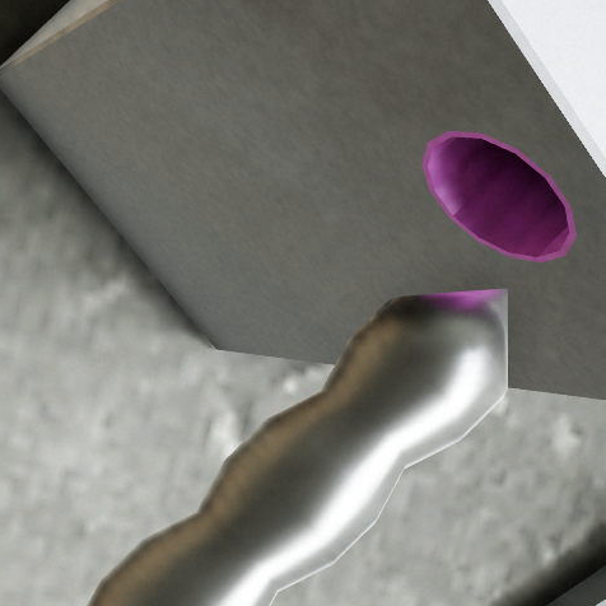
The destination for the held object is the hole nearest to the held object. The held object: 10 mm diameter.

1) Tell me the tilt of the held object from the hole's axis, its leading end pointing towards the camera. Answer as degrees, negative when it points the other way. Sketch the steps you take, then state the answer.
If it were straight, the held object would be seen about 62° from end-on
It's seen about 66° from end-on
Its rear end leans 66 - 62 = 4° further from the camera, so its leading end points nearer to the camera
So: 4
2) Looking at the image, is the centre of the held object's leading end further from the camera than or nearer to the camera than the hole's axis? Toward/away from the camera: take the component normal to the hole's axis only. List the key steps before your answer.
Leading end at (507, 288), hole at (495, 198)
Gap along the axis ≈ 7.9 mm
Pushed straight in, it lands at (583, 210)
Its miss has a component of 44.7 px nearer to the camera
Scale that way ≈ 8.08 px/mm
Offset = 44.7 / 8.08 = 5.5 mm
So: nearer
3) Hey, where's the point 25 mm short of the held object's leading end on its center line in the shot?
(247, 541)
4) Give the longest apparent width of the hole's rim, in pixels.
161 px
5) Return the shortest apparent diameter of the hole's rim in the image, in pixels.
88 px
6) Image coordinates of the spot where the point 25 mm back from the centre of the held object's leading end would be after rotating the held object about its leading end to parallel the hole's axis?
(257, 545)
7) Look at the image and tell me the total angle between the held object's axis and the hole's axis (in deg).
5 degrees
